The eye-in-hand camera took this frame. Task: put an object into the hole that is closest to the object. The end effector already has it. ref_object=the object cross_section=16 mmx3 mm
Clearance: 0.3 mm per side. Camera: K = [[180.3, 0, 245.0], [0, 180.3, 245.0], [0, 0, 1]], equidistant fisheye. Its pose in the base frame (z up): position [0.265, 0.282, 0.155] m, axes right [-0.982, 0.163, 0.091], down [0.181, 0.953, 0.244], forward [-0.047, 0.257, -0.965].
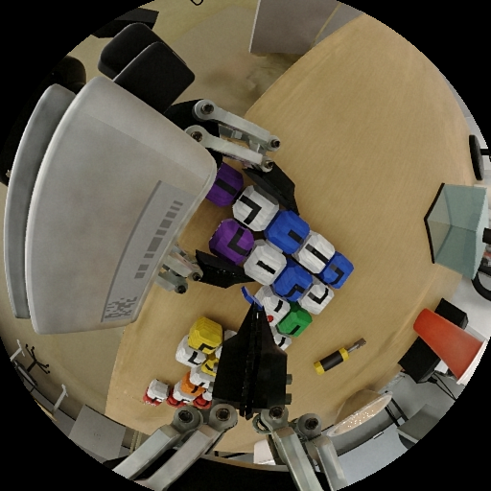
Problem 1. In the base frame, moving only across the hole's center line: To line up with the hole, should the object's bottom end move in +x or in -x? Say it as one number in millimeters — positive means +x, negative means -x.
-16.8

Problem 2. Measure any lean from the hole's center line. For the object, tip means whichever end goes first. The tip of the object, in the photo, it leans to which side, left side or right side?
left

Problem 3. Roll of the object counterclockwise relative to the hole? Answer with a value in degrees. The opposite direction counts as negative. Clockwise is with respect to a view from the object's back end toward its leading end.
-13

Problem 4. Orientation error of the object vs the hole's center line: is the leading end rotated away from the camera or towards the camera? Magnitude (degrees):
Away, 8 deg

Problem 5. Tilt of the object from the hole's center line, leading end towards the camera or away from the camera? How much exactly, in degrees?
Away, 8 deg

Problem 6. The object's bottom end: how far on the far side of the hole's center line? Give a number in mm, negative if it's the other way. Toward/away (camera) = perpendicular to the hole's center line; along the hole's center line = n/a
9.9

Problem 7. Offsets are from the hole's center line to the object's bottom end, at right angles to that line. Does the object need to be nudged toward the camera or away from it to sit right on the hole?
Toward it

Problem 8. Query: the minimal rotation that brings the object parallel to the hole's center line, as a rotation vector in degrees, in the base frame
[-9, 5, 0]

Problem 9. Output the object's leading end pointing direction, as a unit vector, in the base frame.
[0.09, 0.15, -0.98]

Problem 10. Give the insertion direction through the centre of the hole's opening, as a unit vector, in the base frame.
[0.00, 0.00, -1.00]

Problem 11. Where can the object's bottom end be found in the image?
[249, 293]

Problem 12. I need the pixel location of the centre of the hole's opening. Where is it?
[266, 267]

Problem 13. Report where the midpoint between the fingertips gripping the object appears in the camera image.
[257, 302]

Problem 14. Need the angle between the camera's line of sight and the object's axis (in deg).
22 deg

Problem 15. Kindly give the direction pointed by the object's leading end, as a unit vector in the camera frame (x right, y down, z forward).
[-0.15, -0.08, 0.99]

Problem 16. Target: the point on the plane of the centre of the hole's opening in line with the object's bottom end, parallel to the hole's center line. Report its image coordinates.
[247, 286]

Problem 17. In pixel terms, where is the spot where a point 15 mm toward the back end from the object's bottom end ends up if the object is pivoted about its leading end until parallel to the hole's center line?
[251, 304]

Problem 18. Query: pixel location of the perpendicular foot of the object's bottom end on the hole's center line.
[269, 272]

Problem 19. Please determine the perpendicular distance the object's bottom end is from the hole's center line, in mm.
21.2 mm
